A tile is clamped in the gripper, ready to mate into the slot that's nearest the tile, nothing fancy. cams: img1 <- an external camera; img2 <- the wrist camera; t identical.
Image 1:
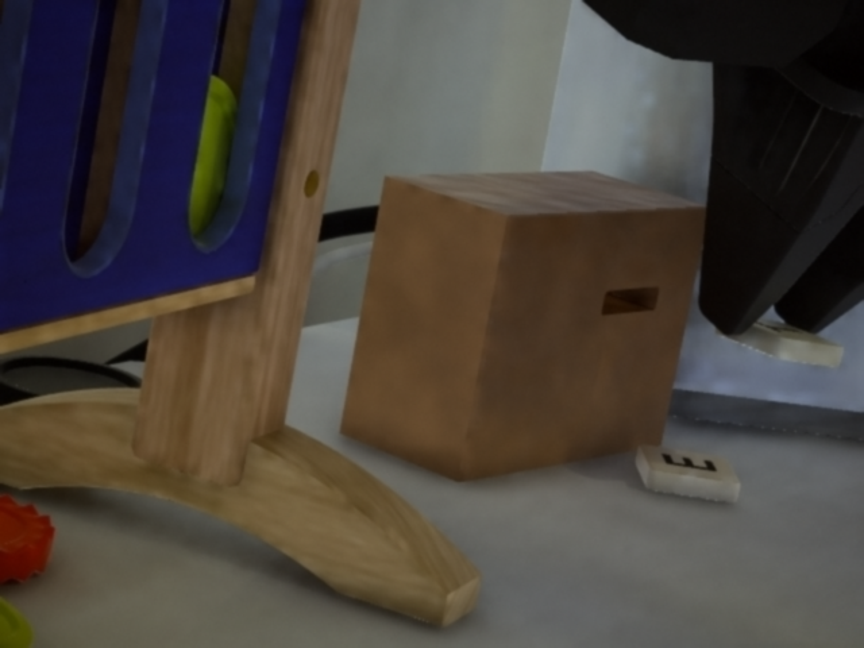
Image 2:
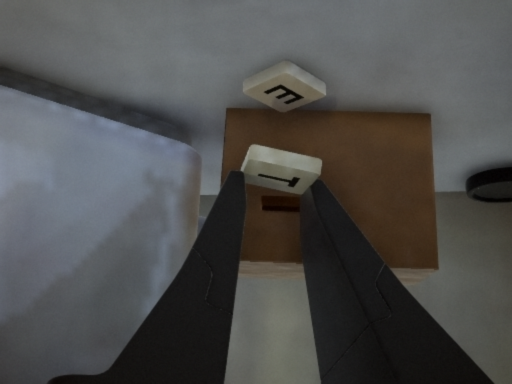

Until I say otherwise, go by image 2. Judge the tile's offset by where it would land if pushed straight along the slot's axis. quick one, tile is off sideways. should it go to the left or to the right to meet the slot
to the right

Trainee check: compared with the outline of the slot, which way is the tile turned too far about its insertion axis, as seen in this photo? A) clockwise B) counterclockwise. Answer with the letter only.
A

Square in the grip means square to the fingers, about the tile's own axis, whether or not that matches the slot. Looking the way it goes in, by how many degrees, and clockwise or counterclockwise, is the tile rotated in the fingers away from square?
It's rotated 7° clockwise away from square.

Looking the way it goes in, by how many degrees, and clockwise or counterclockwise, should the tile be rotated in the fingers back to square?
It should be rotated 7° counterclockwise back to square.

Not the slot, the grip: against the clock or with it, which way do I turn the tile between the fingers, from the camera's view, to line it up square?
against

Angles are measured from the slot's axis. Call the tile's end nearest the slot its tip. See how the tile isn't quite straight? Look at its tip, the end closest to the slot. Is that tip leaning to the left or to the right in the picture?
Left

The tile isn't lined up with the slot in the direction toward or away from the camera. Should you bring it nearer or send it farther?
Farther

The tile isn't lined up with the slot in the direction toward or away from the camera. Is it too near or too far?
Too near

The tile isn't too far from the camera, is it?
No, it isn't.
